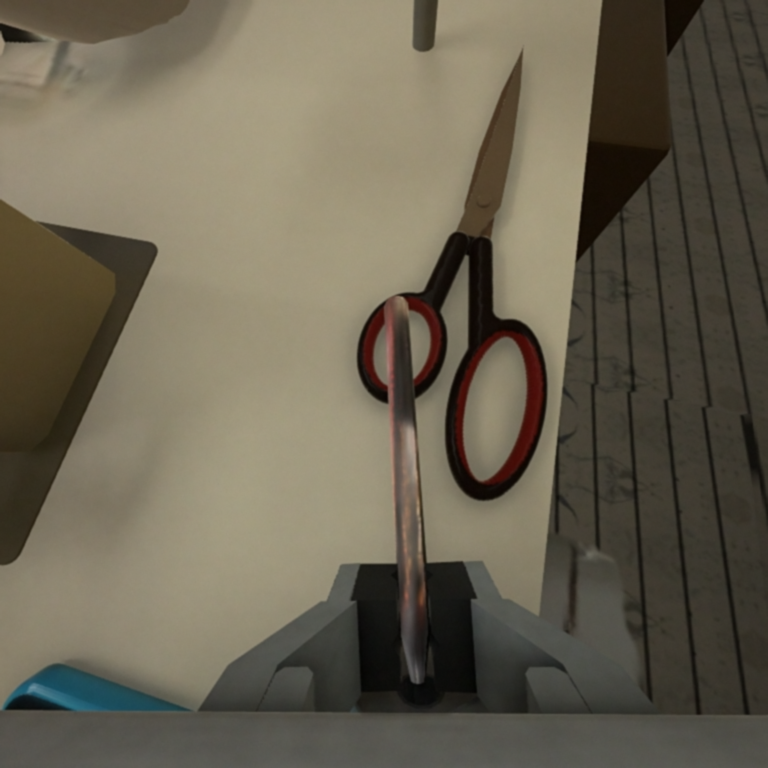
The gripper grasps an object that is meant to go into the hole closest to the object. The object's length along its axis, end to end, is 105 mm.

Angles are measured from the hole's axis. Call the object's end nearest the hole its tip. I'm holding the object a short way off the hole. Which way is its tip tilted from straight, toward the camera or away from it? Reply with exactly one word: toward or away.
toward
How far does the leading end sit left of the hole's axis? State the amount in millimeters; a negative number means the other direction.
0.3
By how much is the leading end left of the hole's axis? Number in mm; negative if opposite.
0.3
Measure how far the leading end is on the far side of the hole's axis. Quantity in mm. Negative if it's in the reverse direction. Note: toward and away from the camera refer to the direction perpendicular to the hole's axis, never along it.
0.4
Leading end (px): [418, 679]
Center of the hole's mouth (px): [420, 688]
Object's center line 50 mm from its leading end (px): [404, 458]
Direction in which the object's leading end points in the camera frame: [0.04, 0.93, -0.36]
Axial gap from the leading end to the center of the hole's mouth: 1.5 mm
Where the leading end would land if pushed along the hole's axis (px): [418, 687]
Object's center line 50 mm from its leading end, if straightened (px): [404, 457]
